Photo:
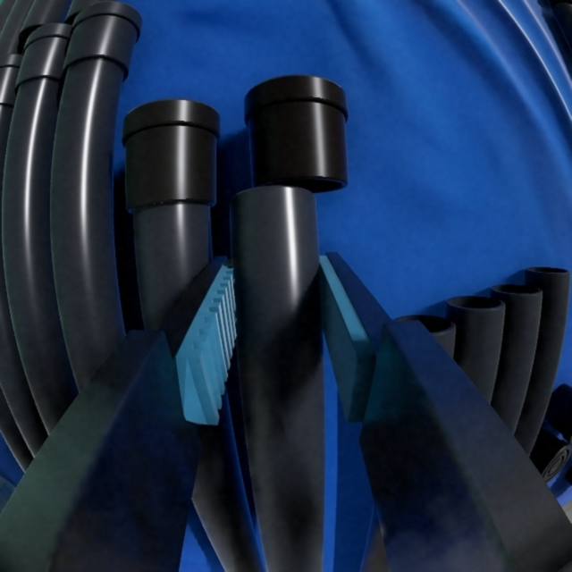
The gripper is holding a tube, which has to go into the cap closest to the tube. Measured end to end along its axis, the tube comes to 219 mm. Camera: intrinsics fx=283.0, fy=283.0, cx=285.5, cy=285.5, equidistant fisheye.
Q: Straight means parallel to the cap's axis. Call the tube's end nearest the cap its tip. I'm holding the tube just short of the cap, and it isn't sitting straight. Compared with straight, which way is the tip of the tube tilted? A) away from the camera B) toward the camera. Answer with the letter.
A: A
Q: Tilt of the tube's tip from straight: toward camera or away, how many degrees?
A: Away, 9°
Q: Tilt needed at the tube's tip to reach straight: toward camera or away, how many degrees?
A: Toward, 9°
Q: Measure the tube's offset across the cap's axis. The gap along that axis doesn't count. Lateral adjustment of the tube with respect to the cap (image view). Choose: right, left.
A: Right
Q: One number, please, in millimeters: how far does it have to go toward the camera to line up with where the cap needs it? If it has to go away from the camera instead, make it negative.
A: -3.5 mm
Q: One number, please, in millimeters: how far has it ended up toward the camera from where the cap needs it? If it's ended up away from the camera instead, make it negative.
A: +3.5 mm
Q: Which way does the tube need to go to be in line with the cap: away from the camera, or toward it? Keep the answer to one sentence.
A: It needs to go away from the camera.
